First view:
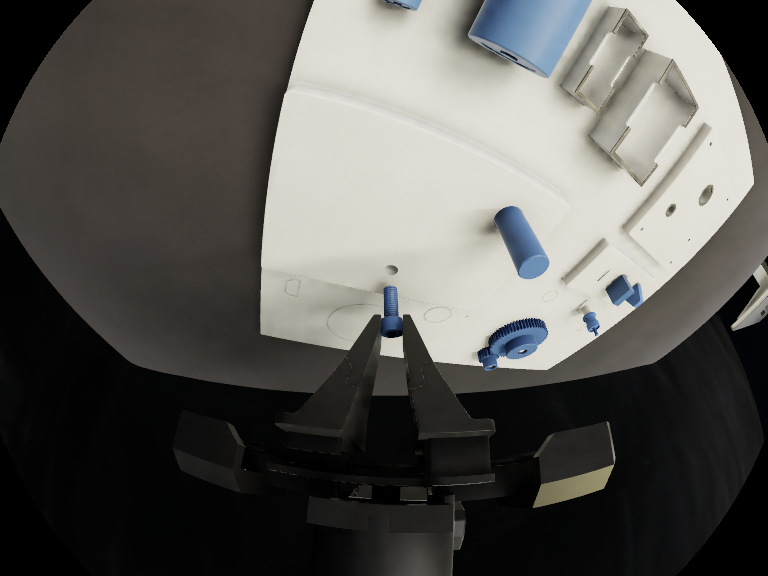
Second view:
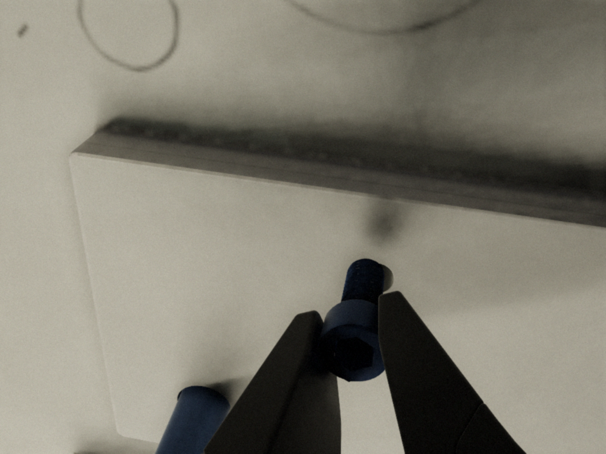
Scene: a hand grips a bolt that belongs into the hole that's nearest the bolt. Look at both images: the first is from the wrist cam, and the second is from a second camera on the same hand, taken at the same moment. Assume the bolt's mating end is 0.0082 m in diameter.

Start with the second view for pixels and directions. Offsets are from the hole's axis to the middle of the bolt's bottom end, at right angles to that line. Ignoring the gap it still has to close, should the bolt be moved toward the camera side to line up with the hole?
No

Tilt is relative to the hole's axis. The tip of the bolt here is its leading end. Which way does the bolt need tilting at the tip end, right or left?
Left

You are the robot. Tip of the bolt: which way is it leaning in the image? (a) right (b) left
a

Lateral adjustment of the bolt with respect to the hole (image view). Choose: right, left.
Right

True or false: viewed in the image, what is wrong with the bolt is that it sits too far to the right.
False

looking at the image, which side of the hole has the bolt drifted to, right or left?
left

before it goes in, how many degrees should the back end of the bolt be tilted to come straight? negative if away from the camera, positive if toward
-7°

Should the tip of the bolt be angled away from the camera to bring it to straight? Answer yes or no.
no

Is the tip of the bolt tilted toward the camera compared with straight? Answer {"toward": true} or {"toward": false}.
{"toward": false}
